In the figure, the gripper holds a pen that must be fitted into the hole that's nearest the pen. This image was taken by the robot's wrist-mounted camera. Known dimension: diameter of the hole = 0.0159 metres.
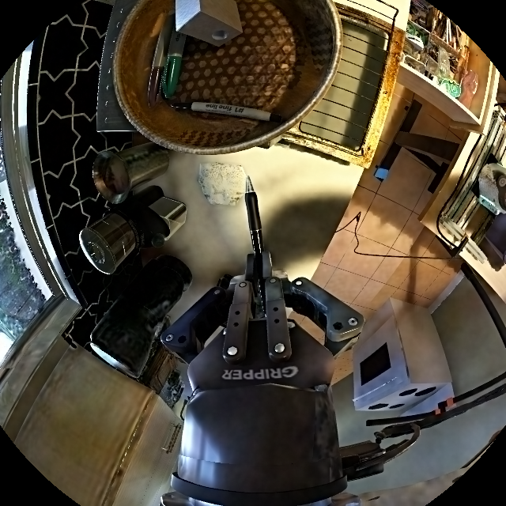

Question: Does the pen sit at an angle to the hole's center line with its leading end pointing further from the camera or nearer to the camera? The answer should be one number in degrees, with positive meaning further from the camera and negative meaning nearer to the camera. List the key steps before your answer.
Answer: If it were straight, the pen would be seen about 87° from end-on
It's seen about 84° from end-on
Its rear end leans 87 - 84 = 3° nearer to the camera, so its leading end points further from the camera
=> 3
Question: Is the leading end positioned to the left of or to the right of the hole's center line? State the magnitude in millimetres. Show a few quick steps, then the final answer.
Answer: Leading end at (247, 175), hole at (220, 35)
Gap along the axis ≈ 154.0 mm
Pushed straight in, it lands at (225, 36)
Its miss has a component of 4.7 px to the right
Scale that way ≈ 1.03 px/mm
Offset = 4.7 / 1.03 = 4.6 mm
=> right, 4.6 mm
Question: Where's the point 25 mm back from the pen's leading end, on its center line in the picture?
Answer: (251, 203)
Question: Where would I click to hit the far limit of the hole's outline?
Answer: (221, 39)
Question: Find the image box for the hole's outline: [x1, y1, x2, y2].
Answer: [212, 30, 228, 39]
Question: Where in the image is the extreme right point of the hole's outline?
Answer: (228, 33)
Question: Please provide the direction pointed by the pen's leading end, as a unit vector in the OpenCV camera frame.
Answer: [-0.15, -0.95, -0.26]
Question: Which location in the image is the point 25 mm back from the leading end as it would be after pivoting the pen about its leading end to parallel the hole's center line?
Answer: (251, 203)
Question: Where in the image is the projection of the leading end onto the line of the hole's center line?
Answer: (242, 176)
